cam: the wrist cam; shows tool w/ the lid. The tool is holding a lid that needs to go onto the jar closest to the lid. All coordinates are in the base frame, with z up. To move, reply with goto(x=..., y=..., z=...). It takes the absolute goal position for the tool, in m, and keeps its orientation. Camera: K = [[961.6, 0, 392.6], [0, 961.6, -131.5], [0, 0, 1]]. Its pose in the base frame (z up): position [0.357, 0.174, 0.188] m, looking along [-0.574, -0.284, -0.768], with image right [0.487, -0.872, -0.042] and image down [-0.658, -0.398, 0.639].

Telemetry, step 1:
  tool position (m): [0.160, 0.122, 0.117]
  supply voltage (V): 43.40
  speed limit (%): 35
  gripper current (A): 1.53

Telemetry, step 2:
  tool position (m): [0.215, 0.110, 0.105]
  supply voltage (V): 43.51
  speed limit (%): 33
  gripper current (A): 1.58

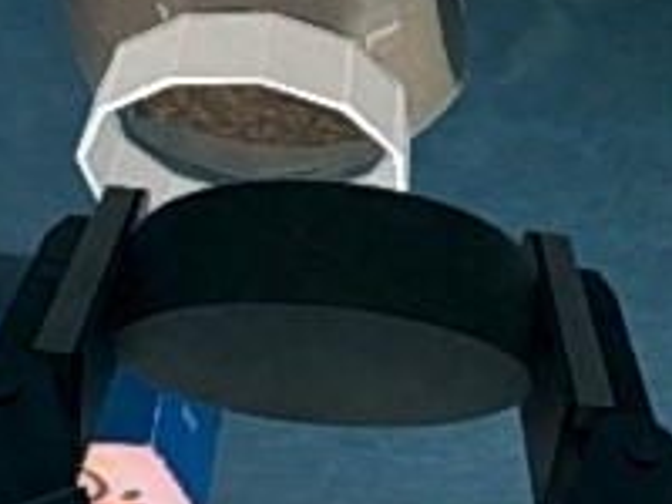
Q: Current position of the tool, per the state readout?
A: [0.215, 0.110, 0.105]
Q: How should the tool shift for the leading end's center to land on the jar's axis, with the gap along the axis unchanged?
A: goto(x=0.208, y=0.126, z=0.105)
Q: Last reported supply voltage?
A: 43.51 V
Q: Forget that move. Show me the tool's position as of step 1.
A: [0.160, 0.122, 0.117]
